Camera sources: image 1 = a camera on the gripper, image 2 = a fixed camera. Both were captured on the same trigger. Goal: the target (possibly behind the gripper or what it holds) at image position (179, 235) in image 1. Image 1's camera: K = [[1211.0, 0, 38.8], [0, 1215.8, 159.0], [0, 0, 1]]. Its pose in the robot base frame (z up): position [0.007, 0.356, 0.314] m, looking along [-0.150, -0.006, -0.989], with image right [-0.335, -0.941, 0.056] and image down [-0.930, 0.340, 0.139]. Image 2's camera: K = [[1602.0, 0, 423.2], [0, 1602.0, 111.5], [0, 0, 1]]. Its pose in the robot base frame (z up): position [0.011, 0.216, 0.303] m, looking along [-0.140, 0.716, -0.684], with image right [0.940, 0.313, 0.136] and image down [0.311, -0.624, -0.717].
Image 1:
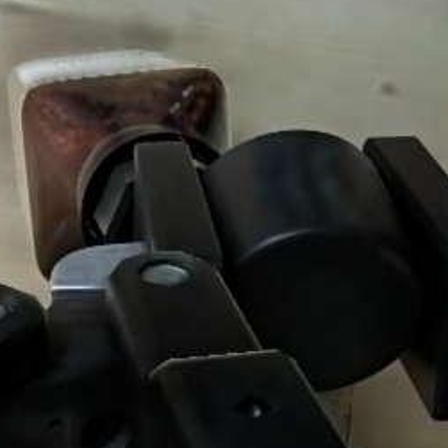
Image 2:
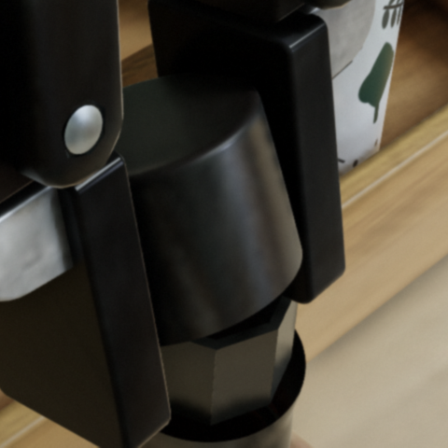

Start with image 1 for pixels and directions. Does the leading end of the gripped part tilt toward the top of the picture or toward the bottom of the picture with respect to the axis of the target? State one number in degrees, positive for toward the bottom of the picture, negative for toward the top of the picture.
-28

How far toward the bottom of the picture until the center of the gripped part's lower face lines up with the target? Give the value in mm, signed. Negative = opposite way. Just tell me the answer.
6.1

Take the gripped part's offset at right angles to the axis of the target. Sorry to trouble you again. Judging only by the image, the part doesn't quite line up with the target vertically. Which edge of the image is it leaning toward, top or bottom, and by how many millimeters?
Top, 6.1 mm
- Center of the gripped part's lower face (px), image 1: [284, 211]
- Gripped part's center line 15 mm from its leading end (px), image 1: [307, 288]
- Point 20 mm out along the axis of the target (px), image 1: [206, 267]
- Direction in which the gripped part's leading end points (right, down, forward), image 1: [-0.03, -0.59, 0.81]
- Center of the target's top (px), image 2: [215, 280]
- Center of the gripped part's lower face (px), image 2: [192, 280]
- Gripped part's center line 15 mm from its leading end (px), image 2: [153, 167]
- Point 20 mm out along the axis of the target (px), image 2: [223, 171]
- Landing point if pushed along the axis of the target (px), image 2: [188, 359]
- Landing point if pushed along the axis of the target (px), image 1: [258, 192]

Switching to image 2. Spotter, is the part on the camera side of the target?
Yes

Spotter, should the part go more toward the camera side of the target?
No
